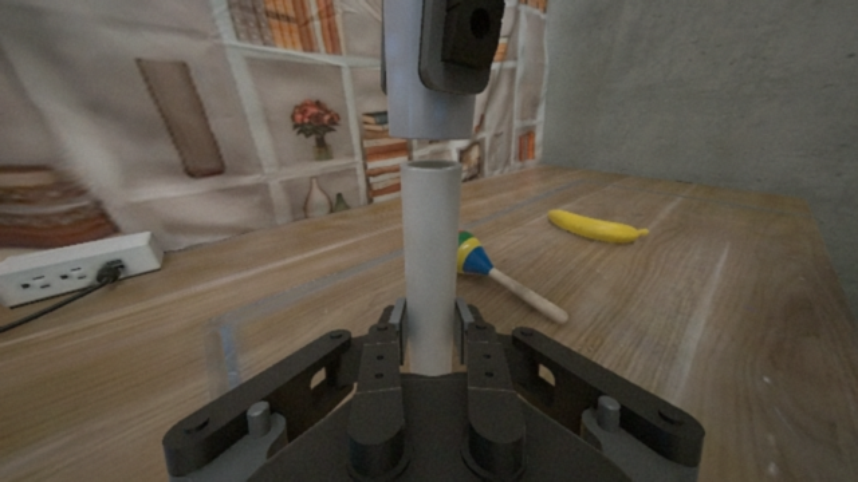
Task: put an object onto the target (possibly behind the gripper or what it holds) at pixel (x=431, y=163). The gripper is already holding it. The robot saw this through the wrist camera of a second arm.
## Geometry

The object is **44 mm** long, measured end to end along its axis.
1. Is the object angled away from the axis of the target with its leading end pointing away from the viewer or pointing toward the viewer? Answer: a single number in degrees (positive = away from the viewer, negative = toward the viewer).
-0.5

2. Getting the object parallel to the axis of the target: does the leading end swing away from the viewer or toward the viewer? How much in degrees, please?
Away, 0.5°

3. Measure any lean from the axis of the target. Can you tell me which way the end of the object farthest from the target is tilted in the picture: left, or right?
Right

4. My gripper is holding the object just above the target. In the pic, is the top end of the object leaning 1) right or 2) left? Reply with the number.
1

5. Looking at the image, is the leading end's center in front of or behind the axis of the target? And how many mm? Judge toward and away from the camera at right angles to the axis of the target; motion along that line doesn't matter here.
Unclear from this view: probably between 3.0 mm in front and 12.0 mm behind. I'd look again from closer, or from another side.

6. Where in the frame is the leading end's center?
[430, 137]

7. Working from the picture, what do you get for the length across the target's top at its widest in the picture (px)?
63 px

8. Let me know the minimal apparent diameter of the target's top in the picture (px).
11 px

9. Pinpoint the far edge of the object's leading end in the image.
[430, 134]

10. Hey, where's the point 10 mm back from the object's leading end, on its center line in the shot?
[431, 109]

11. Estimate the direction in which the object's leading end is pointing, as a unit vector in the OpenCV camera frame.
[-0.02, 0.90, 0.43]

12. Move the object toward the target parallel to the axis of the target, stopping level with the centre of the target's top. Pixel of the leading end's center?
[430, 163]

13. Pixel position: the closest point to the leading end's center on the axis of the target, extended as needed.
[431, 137]

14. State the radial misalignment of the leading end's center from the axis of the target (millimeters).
0.2 mm
